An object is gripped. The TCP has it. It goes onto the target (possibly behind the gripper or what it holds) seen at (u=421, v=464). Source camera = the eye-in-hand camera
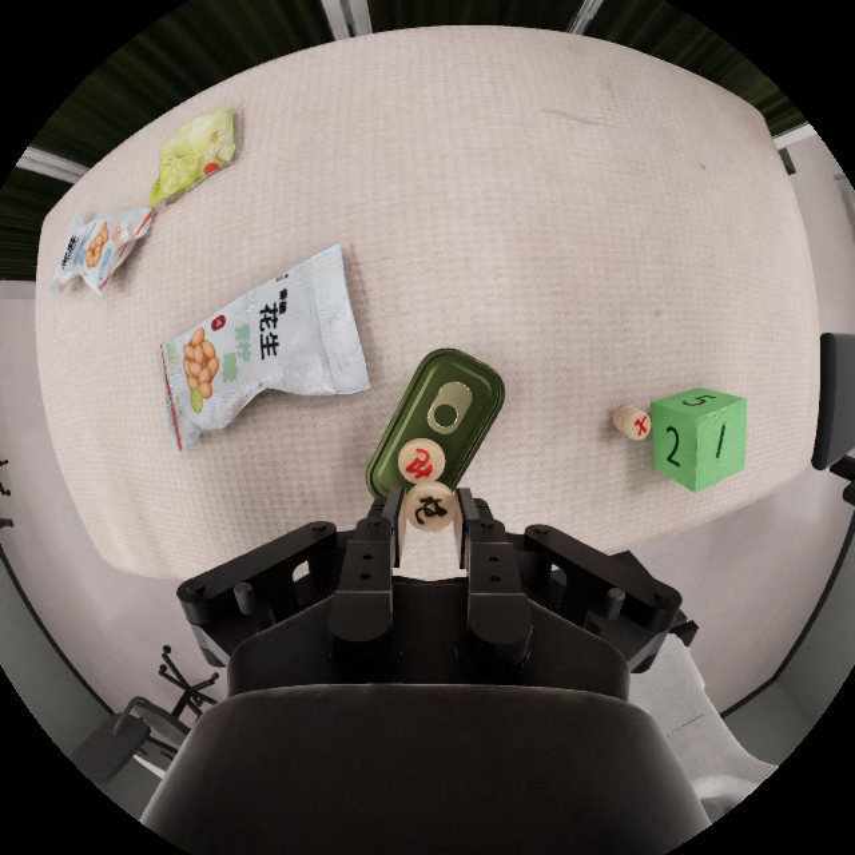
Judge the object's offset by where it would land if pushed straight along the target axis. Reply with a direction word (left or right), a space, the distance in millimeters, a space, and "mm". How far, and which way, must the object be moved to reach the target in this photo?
left 5.3 mm
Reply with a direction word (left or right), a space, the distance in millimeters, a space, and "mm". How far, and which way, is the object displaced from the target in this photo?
right 5.3 mm
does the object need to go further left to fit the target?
yes
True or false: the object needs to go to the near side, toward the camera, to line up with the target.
True
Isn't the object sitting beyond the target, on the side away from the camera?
Yes
